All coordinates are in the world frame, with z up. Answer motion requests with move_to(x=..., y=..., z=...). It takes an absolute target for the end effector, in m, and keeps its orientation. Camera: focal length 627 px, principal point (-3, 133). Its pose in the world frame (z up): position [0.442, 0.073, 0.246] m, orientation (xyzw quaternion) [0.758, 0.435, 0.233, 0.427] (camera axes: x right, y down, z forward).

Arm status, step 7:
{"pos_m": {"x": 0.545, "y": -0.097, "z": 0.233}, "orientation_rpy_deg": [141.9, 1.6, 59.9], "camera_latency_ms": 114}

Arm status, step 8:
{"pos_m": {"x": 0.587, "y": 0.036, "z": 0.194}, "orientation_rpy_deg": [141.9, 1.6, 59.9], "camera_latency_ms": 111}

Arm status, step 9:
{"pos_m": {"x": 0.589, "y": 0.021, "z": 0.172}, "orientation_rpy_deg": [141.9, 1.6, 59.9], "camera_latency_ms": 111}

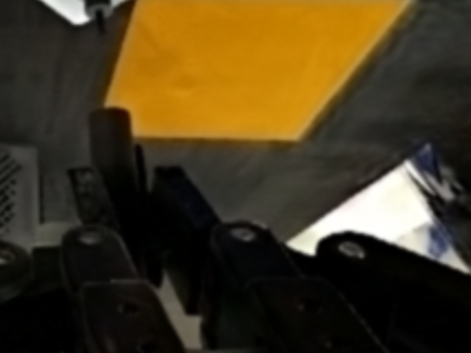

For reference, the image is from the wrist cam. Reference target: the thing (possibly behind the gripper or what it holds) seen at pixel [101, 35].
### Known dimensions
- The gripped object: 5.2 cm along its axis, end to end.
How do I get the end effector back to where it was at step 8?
move_to(x=0.587, y=0.036, z=0.194)

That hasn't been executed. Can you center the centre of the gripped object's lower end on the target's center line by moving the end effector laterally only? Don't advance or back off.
move_to(x=0.589, y=0.021, z=0.172)
